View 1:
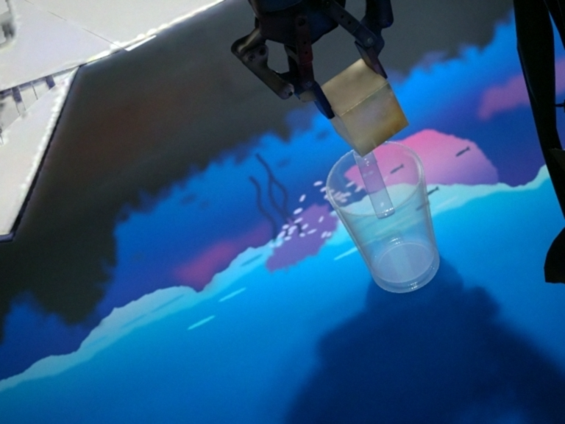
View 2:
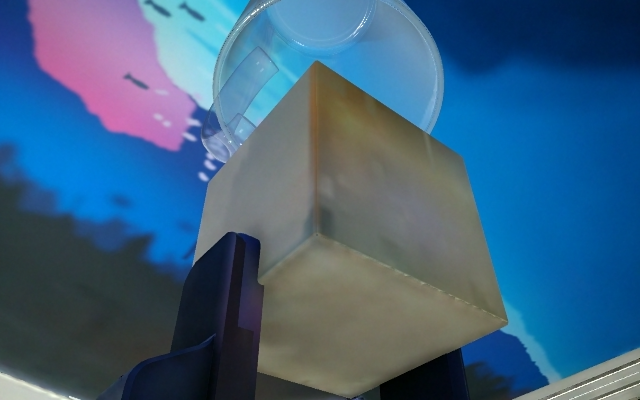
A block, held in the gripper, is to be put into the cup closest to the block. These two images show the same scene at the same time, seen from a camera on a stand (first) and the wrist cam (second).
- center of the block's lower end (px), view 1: (372, 128)
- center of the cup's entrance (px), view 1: (373, 177)
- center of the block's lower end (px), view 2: (332, 169)
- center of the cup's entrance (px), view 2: (328, 102)
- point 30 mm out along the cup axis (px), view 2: (331, 145)
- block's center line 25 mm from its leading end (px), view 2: (335, 241)
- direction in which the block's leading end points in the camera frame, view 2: [-0.01, -0.74, 0.67]
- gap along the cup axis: 64.4 mm
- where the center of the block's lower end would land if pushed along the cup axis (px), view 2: (325, 67)
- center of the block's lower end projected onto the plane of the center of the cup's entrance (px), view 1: (389, 178)
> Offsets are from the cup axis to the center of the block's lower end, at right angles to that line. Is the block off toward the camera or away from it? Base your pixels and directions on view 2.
toward
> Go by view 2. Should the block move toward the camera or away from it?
away
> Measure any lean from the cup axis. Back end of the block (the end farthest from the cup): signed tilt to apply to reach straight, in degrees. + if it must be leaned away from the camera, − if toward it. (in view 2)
-8°
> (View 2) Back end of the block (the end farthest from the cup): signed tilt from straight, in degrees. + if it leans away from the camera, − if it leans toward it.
8°
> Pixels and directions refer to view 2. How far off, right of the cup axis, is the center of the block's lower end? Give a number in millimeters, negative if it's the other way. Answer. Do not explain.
-0.3
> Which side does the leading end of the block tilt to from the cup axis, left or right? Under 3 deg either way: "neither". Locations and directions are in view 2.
neither
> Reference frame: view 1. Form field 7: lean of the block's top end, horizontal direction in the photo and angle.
Left, 6°
